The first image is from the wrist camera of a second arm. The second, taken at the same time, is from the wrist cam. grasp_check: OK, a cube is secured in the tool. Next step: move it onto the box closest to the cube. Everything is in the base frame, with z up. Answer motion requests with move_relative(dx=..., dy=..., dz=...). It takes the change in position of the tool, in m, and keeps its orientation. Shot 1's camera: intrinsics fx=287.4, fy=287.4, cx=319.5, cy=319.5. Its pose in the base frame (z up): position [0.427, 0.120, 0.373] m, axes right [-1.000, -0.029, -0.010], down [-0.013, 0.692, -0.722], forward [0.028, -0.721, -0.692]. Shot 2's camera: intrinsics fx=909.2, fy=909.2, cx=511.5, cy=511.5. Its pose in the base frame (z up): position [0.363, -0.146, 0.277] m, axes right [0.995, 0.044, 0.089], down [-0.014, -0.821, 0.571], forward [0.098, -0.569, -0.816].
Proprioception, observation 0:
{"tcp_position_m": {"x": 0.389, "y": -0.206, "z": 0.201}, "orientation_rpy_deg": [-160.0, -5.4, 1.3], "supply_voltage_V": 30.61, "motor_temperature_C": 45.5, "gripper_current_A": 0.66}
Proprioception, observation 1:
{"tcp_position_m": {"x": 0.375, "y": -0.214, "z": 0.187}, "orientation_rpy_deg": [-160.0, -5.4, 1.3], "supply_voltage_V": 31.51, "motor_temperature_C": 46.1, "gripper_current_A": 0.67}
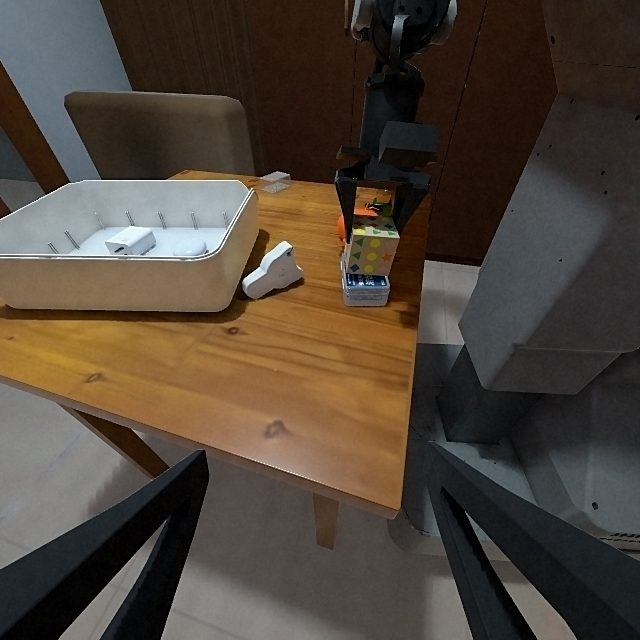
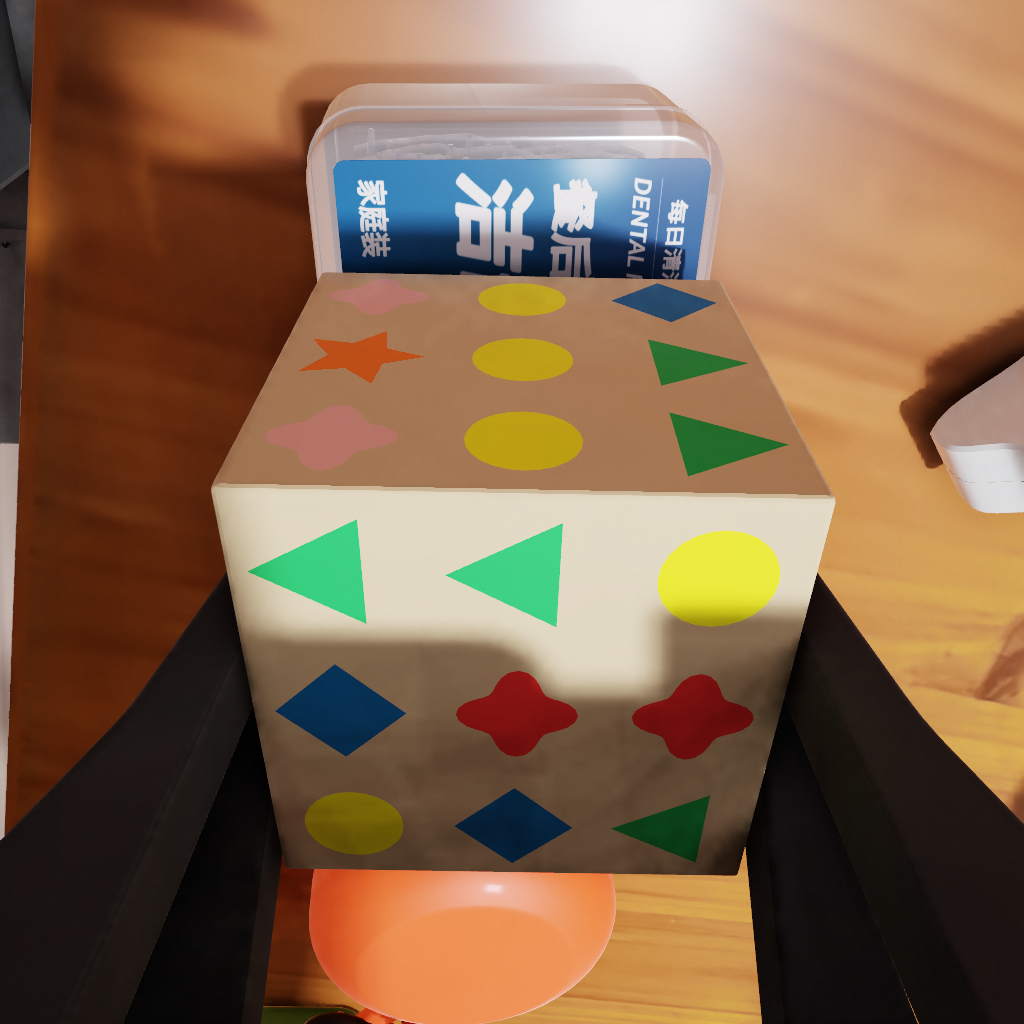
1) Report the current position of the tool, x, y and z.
{"x": 0.375, "y": -0.214, "z": 0.187}
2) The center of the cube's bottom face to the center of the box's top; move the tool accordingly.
move_relative(dx=0.000, dy=0.001, dz=-0.008)
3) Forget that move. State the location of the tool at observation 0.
{"x": 0.389, "y": -0.206, "z": 0.201}
